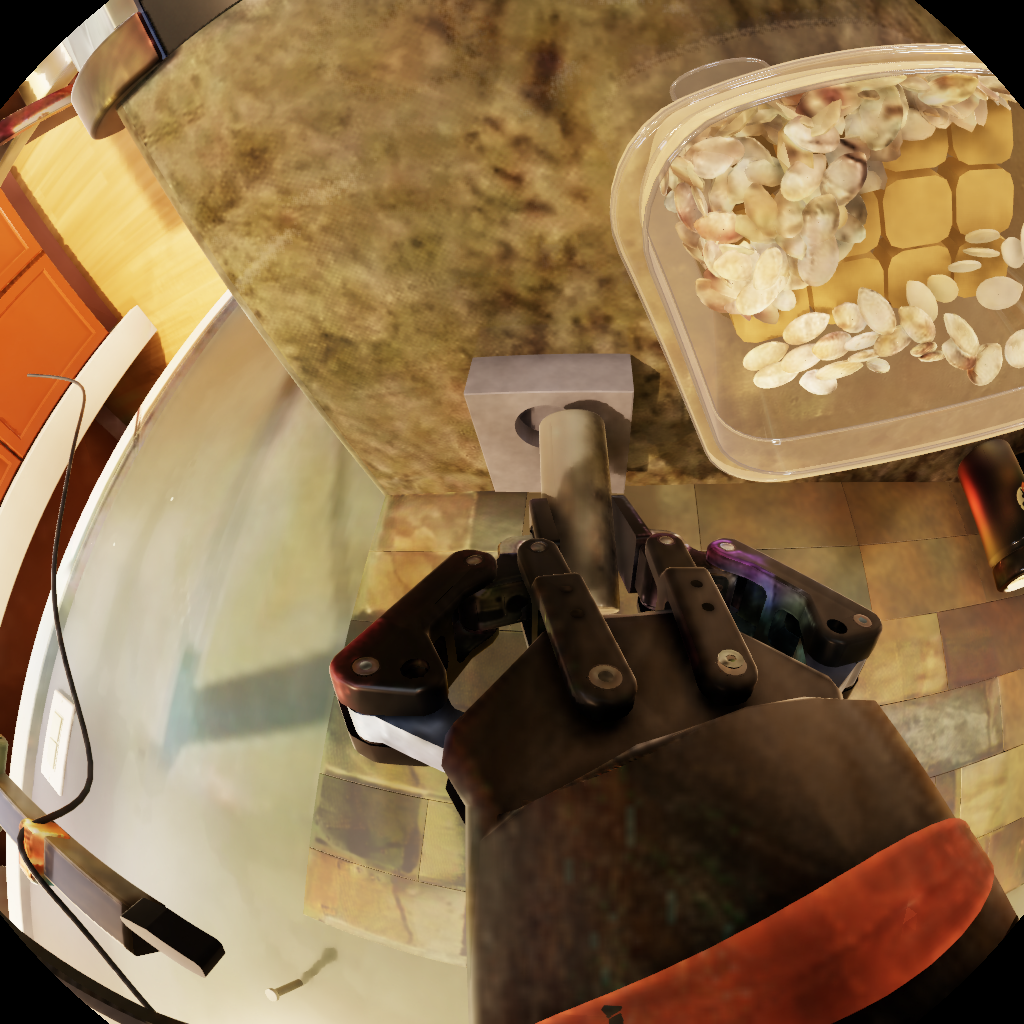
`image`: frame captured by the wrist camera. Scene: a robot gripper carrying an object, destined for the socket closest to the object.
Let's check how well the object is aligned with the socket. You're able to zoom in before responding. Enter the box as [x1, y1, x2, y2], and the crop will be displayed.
[380, 250, 700, 570]
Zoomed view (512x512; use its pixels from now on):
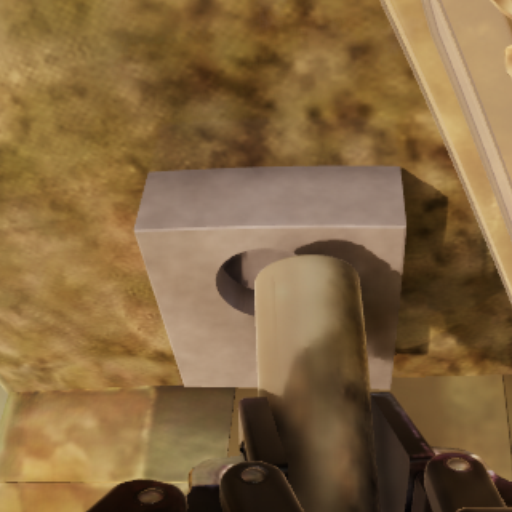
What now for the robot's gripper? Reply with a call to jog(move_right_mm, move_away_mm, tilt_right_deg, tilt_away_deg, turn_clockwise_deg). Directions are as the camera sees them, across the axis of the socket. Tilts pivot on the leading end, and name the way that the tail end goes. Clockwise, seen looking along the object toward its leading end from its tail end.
jog(-10.1, 11.4, -6, -10, 0)
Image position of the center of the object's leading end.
[306, 281]
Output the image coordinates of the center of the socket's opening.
[269, 285]
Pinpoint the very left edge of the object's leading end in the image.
[254, 282]
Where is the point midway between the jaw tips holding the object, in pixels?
[313, 434]
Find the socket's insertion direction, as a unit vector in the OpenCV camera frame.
[0.11, -0.86, 0.50]
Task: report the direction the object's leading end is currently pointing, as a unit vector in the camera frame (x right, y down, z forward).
[-0.01, -0.94, 0.34]
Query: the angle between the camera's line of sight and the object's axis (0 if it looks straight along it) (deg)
59°
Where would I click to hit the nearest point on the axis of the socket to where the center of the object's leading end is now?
[267, 305]
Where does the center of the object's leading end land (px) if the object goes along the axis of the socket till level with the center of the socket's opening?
[307, 260]
